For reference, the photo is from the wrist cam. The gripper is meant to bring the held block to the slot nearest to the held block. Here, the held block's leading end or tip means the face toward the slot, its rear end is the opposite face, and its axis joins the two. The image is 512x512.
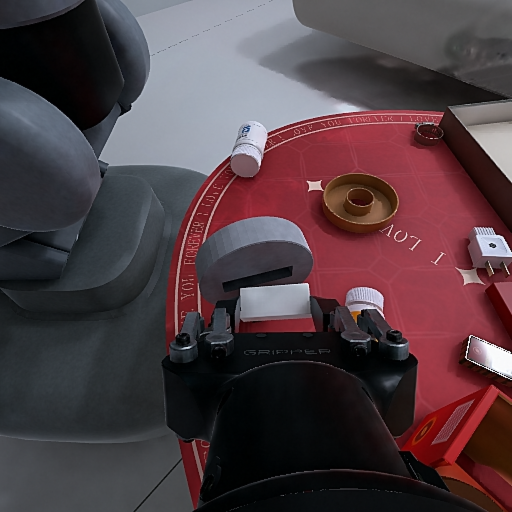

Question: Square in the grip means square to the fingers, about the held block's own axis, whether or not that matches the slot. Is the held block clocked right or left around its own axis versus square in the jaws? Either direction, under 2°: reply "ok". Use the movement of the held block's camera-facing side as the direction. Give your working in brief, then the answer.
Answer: Across its leading end, its midline runs from (241, 290) to (308, 285)
Square in the fingers, that would run from (240, 288) to (308, 287)
So it's rolled about 10° left
Final answer: Left

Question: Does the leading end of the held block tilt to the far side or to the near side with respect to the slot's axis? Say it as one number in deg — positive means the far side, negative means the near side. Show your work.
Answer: If it were straight, the held block would be seen about 62° from end-on
It's seen about 71° from end-on
Its rear end leans 71 - 62 = 9° to the far side, so its leading end points to the near side
Final answer: -9

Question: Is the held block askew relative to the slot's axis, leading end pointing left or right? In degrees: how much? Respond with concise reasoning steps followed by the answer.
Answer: Leading end at (274, 287)
20 mm back along its center line: (275, 314)
If it were straight, that would be at (282, 311)
The difference has a component of 7.6 px left
At about 1.42 px/mm, that's 7.6 / 1.42 = 5.4 mm
Its rear end leans asin(5.4 / 20) = 16° that way, so its leading end points right
Final answer: Right, 16°

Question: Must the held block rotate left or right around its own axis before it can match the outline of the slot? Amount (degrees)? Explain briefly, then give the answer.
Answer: Across its leading end, its midline runs from (241, 290) to (308, 285)
Matched to the slot, that would run from (240, 288) to (308, 287)
So it's rolled about 10° left
Final answer: Right, 10°

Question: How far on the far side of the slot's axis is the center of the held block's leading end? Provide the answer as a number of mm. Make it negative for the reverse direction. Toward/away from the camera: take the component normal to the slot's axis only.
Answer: 1.9
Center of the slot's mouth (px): (258, 279)
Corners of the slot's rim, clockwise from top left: (221, 282), (292, 265), (292, 276), (224, 292)
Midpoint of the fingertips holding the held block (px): (274, 298)
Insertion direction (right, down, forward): [-0.25, -0.78, 0.57]
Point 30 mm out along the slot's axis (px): (269, 314)
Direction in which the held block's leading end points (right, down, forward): [-0.01, -0.91, 0.42]
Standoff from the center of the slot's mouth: 10.2 mm
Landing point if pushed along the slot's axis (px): (270, 276)
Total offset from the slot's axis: 9.8 mm
